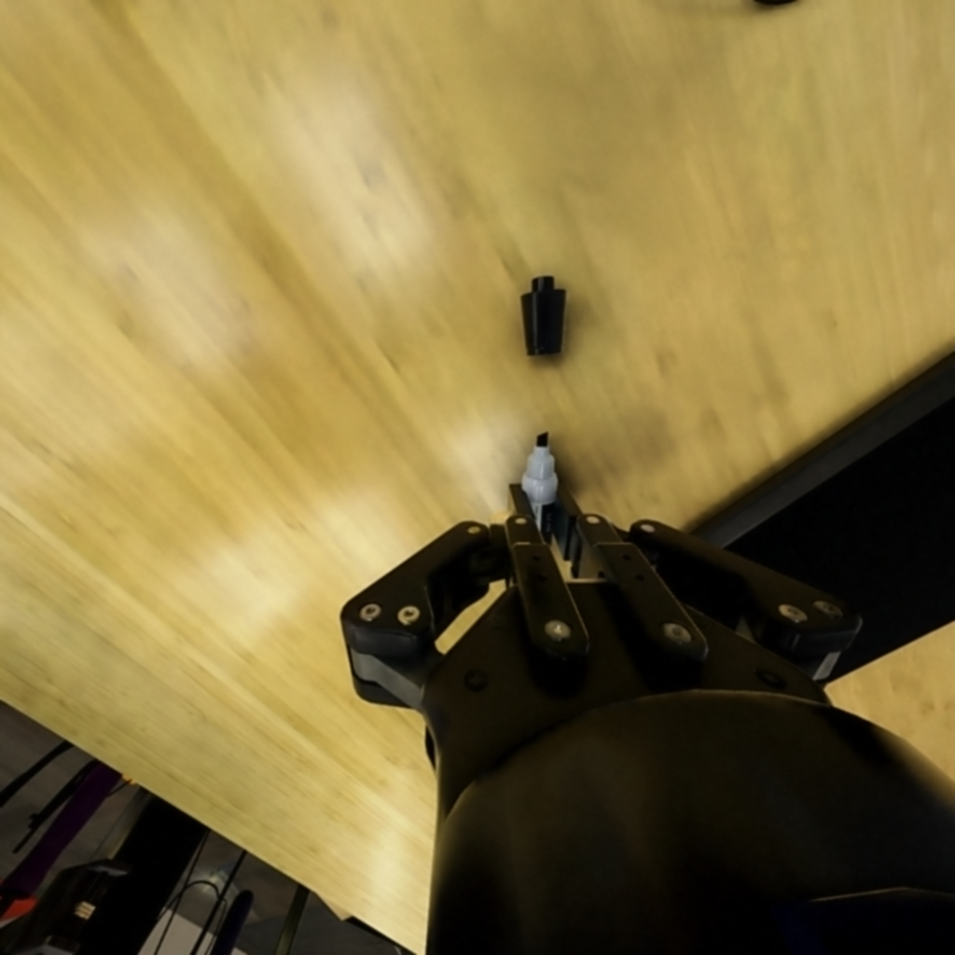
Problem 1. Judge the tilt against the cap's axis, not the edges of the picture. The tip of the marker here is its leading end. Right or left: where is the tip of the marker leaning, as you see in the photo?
right
